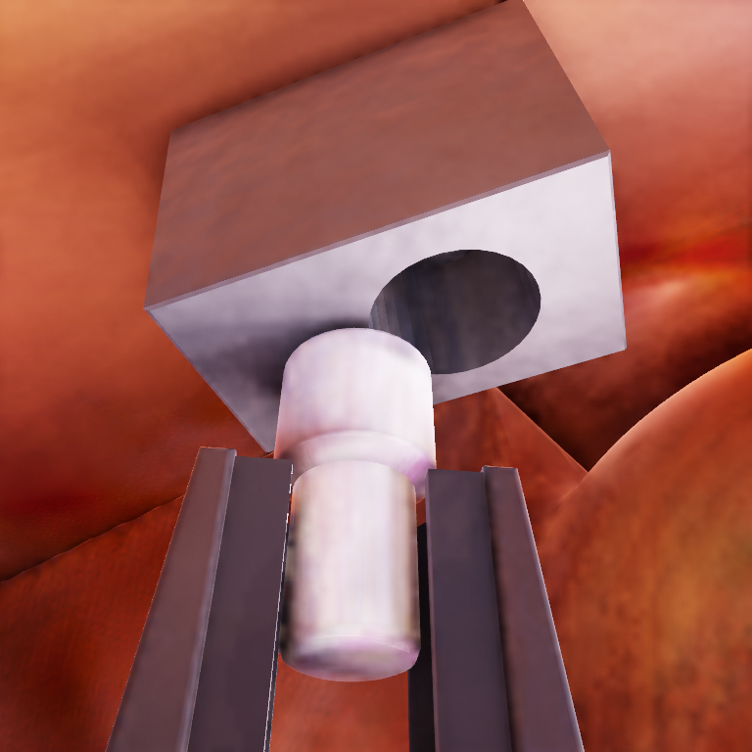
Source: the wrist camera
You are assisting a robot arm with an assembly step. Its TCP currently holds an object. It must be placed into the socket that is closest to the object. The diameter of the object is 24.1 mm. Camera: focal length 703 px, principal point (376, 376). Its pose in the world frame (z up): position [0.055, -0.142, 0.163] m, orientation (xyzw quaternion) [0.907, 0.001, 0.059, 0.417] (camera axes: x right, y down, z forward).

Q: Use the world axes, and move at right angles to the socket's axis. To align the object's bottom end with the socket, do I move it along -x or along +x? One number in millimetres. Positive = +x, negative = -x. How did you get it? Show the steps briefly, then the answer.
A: Move right ≈ 17.1 mm, along [0.98, 0.20, 0.00]
Move farther from the camera ≈ -7.5 mm, along [0.20, -0.98, 0.00]
x: 17.1 × 0.98 + -7.5 × 0.2 = 15.3 mm
So: +15.3
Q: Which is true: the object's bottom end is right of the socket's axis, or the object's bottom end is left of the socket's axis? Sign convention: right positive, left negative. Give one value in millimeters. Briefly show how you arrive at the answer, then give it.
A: Leading end at (357, 375), socket at (455, 317)
Gap along the axis ≈ 1.9 mm
Pushed straight in, it lands at (356, 367)
Its miss has a component of 105.6 px left
Scale that way ≈ 6.17 px/mm
Offset = 105.6 / 6.17 = 17.1 mm
So: -17.1
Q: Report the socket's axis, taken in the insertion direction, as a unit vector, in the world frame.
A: [0.00, 0.00, -1.00]
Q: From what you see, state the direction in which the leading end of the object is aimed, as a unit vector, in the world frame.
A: [0.11, 0.02, -0.99]
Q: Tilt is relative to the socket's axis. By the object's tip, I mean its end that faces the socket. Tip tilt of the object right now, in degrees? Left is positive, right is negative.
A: -6°
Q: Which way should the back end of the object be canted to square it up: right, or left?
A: It should be canted right.
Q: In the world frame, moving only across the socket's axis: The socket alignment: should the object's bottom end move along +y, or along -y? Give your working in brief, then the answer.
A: Move right ≈ 17.1 mm, along [0.98, 0.20, 0.00]
Move farther from the camera ≈ -7.5 mm, along [0.20, -0.98, 0.00]
y: 17.1 × 0.2 + -7.5 × -0.98 = 10.8 mm
So: +y
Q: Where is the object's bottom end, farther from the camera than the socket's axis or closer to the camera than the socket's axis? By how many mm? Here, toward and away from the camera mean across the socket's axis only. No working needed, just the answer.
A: 7.5 mm farther
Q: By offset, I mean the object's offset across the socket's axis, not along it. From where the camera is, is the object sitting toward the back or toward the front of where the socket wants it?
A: back
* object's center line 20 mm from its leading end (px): (354, 480)
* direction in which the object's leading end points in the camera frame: [0.01, -0.77, 0.64]
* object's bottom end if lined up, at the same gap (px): (457, 326)
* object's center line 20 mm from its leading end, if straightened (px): (369, 478)
